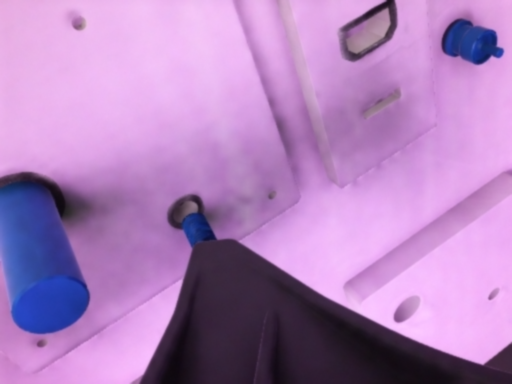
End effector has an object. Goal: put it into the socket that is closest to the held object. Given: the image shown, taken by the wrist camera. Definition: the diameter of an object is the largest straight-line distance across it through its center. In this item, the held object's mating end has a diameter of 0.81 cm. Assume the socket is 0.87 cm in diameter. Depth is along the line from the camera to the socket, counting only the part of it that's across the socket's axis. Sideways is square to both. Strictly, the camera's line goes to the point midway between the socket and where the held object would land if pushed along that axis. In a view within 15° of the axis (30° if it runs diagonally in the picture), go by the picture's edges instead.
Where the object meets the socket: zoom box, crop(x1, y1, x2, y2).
crop(140, 170, 240, 270)
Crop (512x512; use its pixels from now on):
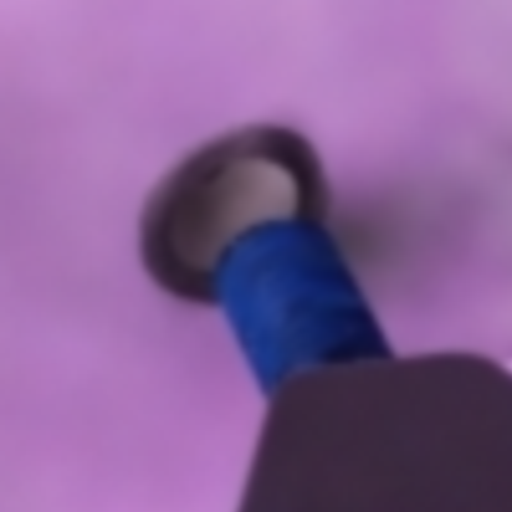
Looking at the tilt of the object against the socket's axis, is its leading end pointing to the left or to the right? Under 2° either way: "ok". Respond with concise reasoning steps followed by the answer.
Leading end at (274, 265)
10 mm back along its center line: (322, 361)
If it were straight, that would be at (338, 353)
The difference has a component of 17.8 px to the left
At about 16.72 px/mm, that's 17.8 / 16.72 = 1.1 mm
Its back end leans asin(1.1 / 10) = 6° that way, so its leading end points to the right
Answer: Right
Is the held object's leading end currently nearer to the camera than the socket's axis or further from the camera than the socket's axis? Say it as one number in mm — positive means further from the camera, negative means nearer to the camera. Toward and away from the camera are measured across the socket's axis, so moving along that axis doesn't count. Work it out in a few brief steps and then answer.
Leading end at (274, 265), socket at (236, 219)
Gap along the axis ≈ 3.3 mm
Pushed straight in, it lands at (254, 238)
Its miss has a component of 26.2 px further from the camera
Scale that way ≈ 12.0 px/mm
Offset = 26.2 / 12.0 = 2.2 mm
Answer: 2.2
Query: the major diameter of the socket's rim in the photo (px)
140 px
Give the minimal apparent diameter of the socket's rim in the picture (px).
106 px
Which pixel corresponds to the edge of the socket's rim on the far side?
(267, 261)
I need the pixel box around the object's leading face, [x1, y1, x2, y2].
[211, 212, 336, 317]
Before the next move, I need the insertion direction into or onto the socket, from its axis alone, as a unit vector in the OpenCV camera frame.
[-0.48, -0.49, 0.73]
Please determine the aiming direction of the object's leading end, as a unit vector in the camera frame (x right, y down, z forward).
[-0.38, -0.53, 0.75]
